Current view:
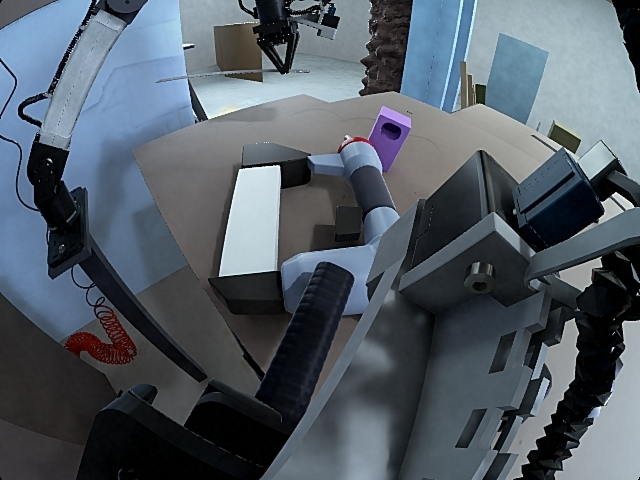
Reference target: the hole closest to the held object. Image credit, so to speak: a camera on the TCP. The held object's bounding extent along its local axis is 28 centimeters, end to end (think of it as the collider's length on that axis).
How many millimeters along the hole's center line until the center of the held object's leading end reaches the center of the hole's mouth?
Can't tell exactly at this size: roughly 244 to 288 mm. A closer look would help.
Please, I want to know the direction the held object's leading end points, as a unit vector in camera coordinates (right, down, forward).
[0.32, -0.63, 0.71]
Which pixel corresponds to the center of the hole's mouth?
(390, 131)
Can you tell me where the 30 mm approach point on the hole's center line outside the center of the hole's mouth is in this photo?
(389, 138)
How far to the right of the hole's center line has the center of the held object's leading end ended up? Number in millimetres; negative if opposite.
-21.9
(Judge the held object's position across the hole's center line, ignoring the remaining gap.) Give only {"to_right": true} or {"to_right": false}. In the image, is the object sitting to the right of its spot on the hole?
{"to_right": false}
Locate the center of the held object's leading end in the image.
(334, 273)
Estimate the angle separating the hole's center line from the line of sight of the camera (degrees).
22°
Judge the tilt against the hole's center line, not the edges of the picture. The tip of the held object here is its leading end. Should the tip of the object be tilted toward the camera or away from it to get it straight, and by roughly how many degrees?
Toward the camera, 4°
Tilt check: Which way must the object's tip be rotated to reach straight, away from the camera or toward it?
The tip must be rotated 4° toward the camera.
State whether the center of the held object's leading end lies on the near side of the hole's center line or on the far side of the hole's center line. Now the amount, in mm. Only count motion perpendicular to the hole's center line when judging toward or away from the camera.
near side, 1.9 mm
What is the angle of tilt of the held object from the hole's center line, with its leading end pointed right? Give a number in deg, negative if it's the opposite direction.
3
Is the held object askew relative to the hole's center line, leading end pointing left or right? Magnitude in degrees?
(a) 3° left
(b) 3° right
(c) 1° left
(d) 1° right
b
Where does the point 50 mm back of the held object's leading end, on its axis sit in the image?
(311, 332)
